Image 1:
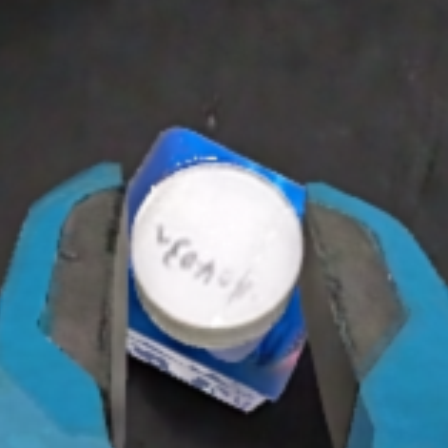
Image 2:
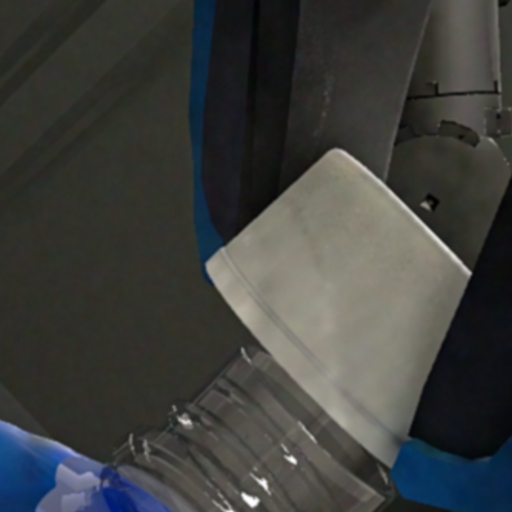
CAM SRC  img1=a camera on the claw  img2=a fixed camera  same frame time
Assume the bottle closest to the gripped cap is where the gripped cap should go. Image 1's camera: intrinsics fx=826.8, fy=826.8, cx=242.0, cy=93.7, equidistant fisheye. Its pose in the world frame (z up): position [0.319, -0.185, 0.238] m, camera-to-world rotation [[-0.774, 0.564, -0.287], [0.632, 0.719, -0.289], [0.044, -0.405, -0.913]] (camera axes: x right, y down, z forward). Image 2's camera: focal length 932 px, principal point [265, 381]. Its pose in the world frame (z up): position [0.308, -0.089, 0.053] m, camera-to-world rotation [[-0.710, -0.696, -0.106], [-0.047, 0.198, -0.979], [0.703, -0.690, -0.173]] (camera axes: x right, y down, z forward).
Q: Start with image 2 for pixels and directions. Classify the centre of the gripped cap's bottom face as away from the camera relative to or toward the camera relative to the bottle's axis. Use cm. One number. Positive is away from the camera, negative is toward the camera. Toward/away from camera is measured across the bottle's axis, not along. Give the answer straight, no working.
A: -1.44
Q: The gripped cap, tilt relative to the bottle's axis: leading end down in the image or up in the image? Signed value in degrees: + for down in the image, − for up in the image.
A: 0
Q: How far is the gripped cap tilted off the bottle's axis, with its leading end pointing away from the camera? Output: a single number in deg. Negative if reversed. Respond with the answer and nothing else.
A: -1
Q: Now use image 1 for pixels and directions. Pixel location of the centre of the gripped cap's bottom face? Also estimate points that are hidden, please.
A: [215, 268]
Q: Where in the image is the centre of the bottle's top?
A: [208, 214]
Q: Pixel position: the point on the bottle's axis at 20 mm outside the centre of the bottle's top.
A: [208, 191]
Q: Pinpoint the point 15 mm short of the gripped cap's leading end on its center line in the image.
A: [216, 253]
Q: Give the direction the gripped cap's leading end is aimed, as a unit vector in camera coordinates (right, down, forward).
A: [-0.04, 0.42, 0.90]
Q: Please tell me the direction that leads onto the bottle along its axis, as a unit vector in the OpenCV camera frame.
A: [-0.04, 0.40, 0.91]
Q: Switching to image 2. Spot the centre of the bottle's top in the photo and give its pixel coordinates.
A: [320, 415]
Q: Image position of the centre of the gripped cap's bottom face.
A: [309, 368]
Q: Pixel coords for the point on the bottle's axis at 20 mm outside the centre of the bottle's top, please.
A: [414, 325]
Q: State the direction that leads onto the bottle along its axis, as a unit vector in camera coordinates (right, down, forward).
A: [-0.70, 0.69, 0.17]
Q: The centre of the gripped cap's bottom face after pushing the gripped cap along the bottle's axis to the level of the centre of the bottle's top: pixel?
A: [280, 397]
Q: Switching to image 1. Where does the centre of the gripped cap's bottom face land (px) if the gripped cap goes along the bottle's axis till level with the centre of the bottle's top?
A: [215, 272]
